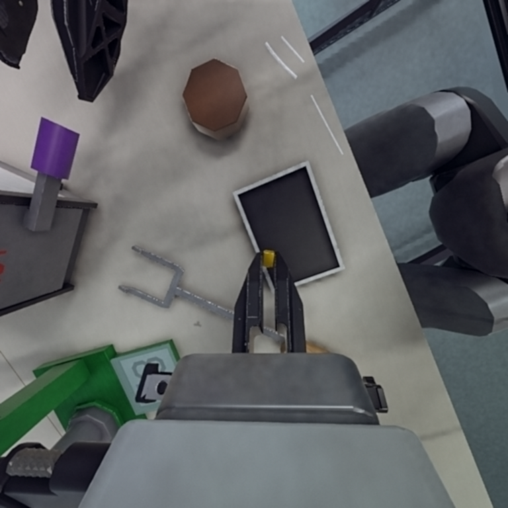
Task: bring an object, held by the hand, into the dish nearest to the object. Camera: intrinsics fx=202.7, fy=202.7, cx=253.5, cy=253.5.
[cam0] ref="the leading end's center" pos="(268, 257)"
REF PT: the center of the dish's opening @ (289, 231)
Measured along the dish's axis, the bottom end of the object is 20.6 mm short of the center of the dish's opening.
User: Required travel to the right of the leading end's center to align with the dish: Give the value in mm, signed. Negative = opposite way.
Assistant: 17
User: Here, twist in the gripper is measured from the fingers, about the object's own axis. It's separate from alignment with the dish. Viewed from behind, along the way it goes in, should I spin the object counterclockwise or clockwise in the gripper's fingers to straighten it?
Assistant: counterclockwise
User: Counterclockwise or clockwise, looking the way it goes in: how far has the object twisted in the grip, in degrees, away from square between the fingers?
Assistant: clockwise, 8.5 degrees
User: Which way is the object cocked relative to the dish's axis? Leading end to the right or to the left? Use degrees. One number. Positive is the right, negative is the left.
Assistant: 1.0
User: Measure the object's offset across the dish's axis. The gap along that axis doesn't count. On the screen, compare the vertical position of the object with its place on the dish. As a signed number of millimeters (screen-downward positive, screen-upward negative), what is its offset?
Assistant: +18 mm
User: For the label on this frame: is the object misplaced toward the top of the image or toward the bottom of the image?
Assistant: Bottom
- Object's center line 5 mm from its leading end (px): (268, 259)
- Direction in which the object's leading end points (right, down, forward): [0.08, -0.19, 0.98]
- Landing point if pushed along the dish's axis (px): (268, 253)
